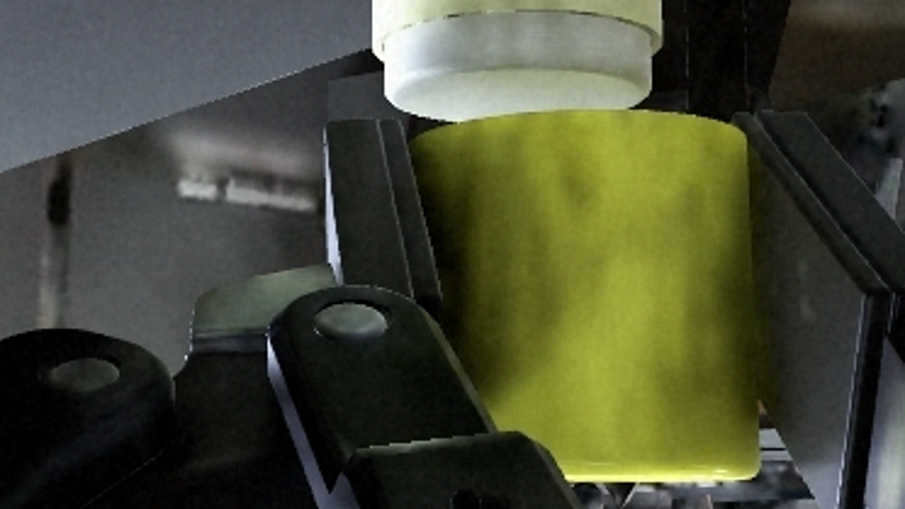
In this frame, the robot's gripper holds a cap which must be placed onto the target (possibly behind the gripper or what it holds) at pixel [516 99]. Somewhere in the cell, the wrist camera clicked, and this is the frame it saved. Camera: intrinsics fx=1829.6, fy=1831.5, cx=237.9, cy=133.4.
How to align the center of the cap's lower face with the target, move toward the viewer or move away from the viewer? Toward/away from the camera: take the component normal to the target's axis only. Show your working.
Leading end at [573, 144], target at [516, 99]
Gap along the axis ≈ 5.2 mm
Pushed straight on, it lands at [572, 88]
Its miss has a component of 10.1 px toward the viewer
Scale that way ≈ 2.47 px/mm
Offset = 10.1 / 2.47 = 4.1 mm
Answer: away
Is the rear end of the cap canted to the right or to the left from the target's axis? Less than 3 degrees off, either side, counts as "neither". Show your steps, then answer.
Leading end at [573, 144]
20 mm back along its center line: [580, 366]
If it were straight, that would be at [577, 366]
The difference has a component of 3.1 px to the right
At about 11.5 px/mm, that's 3.1 / 11.5 = 0.3 mm
Its rear end leans asin(0.3 / 20) = 1° that way, so its leading end points to the left
Answer: neither
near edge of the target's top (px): [514, 67]
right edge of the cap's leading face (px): [745, 139]
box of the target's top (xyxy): [385, 67, 652, 127]
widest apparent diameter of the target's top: 266 px
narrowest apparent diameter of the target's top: 59 px
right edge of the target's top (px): [652, 97]
